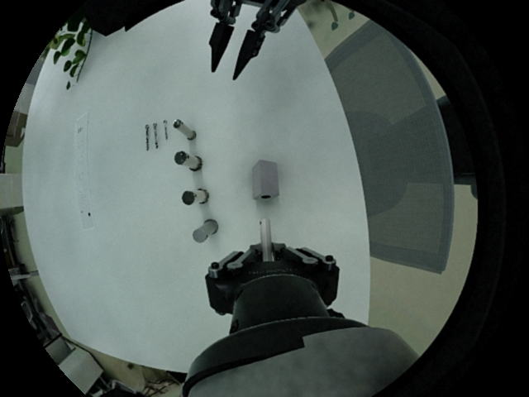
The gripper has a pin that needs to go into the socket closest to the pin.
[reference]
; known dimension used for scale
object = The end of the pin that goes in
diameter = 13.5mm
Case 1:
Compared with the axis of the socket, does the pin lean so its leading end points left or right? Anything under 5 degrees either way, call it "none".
none
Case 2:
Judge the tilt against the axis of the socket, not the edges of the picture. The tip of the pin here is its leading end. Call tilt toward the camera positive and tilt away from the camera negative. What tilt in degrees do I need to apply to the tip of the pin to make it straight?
+11°
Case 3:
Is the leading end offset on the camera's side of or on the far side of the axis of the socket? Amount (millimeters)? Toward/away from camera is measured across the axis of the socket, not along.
Unclear from this view: somewhere between 21 mm to the camera's side and 1 mm to the camera's side. I'd look again from closer, or from another side.
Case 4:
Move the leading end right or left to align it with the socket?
Right
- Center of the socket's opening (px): (265, 196)
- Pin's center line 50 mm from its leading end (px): (267, 258)
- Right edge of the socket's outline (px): (271, 196)
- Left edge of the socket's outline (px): (260, 197)
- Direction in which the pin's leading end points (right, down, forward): [-0.05, -0.88, 0.47]
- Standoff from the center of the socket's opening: 34 mm
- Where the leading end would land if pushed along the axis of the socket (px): (263, 195)
